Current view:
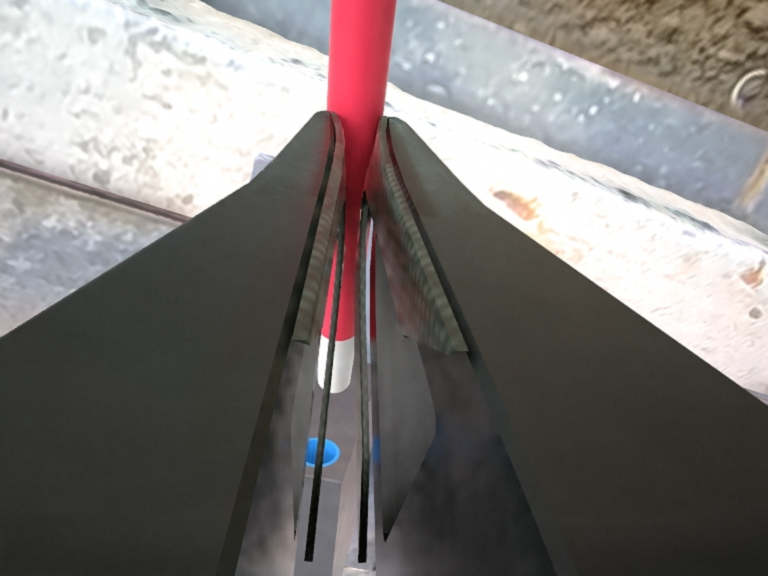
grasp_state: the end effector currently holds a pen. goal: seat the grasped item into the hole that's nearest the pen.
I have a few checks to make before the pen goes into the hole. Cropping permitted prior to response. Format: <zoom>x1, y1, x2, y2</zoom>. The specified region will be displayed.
<zoom>170, 260, 450, 540</zoom>
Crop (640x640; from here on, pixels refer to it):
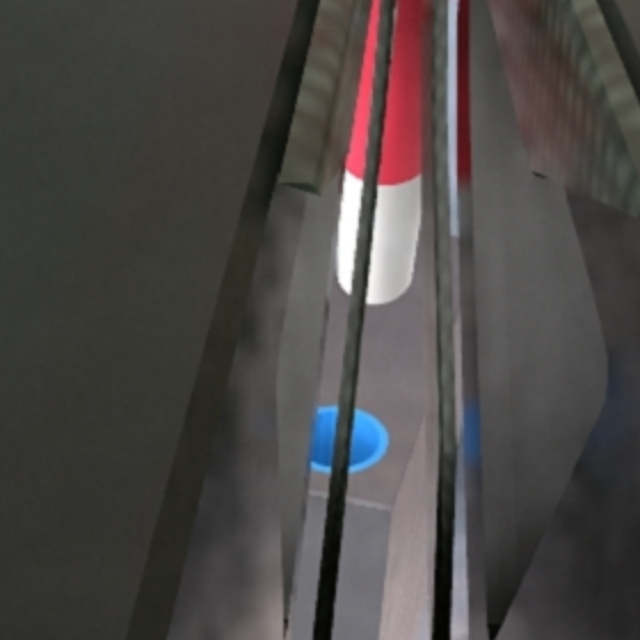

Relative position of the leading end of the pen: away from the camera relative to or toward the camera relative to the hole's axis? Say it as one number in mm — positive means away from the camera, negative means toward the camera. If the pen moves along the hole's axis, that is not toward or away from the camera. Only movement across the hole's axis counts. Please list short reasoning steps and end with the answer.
Leading end at [374, 278], hole at [337, 438]
Gap along the axis ≈ 23.4 mm
Pushed straight in, it lands at [358, 455]
Its miss has a component of 15.4 px toward the camera
Scale that way ≈ 5.83 px/mm
Offset = 15.4 / 5.83 = 2.6 mm
So: -2.6

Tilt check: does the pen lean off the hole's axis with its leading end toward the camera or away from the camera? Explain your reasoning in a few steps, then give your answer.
If it were straight, the pen would be seen about 58° from end-on
It's seen about 37° from end-on
Its tail end leans 58 - 37 = 21° toward the camera, so its leading end points away from the camera
So: Away

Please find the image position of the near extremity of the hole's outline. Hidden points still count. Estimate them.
[334, 467]

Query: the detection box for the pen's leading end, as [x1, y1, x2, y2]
[337, 249, 411, 309]

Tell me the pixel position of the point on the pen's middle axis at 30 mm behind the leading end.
[390, 77]

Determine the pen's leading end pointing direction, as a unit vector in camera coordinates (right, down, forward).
[-0.11, 0.72, 0.68]

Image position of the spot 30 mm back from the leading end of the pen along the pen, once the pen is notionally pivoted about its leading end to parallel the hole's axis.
[397, 14]
